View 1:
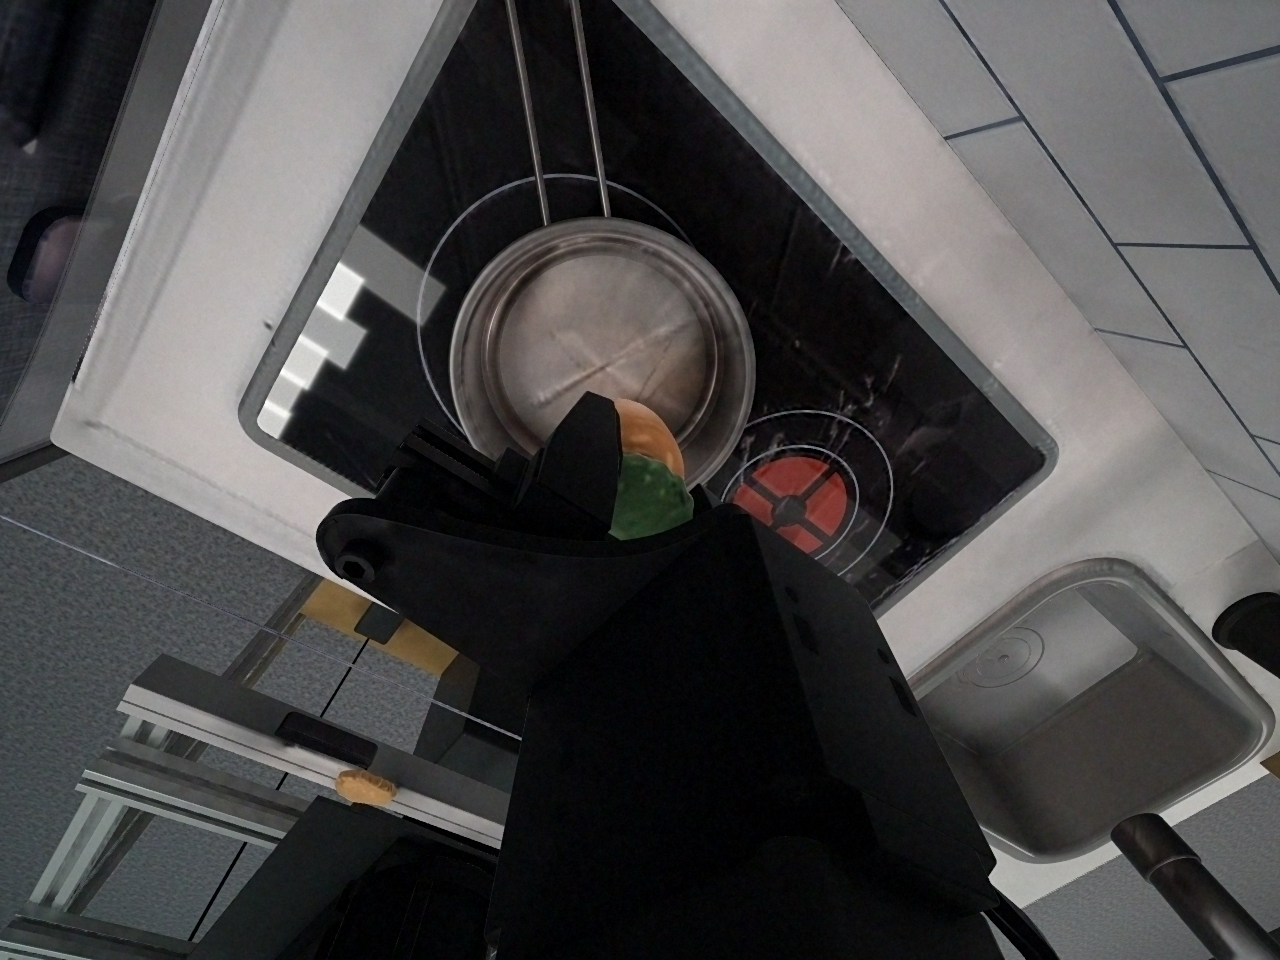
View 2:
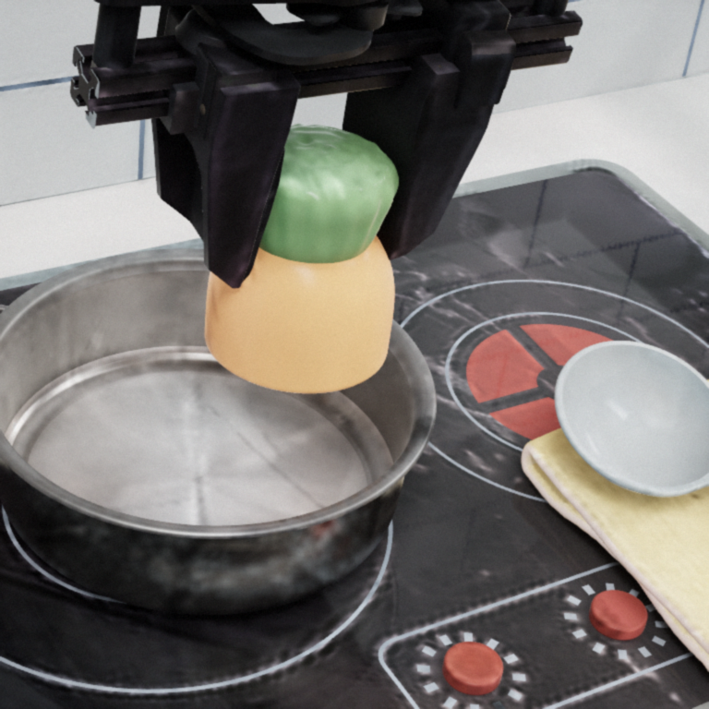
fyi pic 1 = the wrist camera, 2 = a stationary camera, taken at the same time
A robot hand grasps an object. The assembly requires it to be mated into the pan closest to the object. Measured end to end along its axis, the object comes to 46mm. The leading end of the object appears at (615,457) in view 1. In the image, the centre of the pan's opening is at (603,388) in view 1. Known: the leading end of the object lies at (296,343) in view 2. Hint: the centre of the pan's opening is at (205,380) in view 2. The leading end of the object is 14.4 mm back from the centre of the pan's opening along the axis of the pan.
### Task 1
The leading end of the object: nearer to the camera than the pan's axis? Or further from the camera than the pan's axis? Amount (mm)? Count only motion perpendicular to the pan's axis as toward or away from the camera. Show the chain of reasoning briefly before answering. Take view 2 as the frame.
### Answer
View 2: leading end at (296,343), pan at (205,380)
View 1: leading end at (615,457), pan at (603,388)
Let g be the gap along the axis, d the offset away from view 2's camera, and s the offset to the right in view 2
s ≈ 17.8 mm
In view 2 it looks 9.0 mm out along the axis: 0.79 g + 0.61 d - 0.02 s = 9.0
In view 1 it looks 3.5 mm across the axis (right is positive): 0.93 d + 0.37 s = 3.5
Solving: g = 14.4 mm, d = -3.3 mm
Answer: 3.3 mm nearer
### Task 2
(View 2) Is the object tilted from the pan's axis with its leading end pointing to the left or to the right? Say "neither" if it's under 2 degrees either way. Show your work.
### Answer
Leading end at (296,343)
30 mm back along its center line: (309,213)
If it were straight, that would be at (311,219)
The difference has a component of 2.1 px to the left
At about 5.15 px/mm, that's 2.1 / 5.15 = 0.4 mm
Its back end leans asin(0.4 / 30) = 1° that way, so its leading end points to the right
Answer: neither
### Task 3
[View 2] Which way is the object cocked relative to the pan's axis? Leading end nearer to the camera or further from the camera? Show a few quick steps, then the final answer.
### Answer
Leading end at (296,343)
30 mm back along its center line: (309,213)
If it were straight, that would be at (311,219)
The difference has a component of 6.3 px further from the camera
At about 2.74 px/mm, that's 6.3 / 2.74 = 2.3 mm
Its back end leans asin(2.3 / 30) = 4° that way, so its leading end points nearer to the camera
Answer: nearer
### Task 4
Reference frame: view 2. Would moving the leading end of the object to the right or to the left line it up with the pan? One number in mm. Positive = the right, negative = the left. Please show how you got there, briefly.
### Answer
Leading end at (296,343), pan at (205,380)
Gap along the axis ≈ 14.4 mm
Pushed straight in, it lands at (289,398)
Its miss has a component of 85.1 px to the right
Scale that way ≈ 4.78 px/mm
Offset = 85.1 / 4.78 = 17.8 mm
Answer: -17.8
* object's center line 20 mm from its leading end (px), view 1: (622,484)
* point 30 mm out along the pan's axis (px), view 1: (603,419)
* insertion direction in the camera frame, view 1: [-0.07, -0.44, 0.90]
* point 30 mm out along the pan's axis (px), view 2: (215,262)
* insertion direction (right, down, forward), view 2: [-0.12, 0.80, 0.59]
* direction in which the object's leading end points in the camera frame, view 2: [-0.11, 0.84, 0.53]
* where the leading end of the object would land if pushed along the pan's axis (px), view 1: (614,440)
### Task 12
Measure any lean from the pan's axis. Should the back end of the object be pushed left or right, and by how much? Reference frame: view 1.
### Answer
Left, 4°
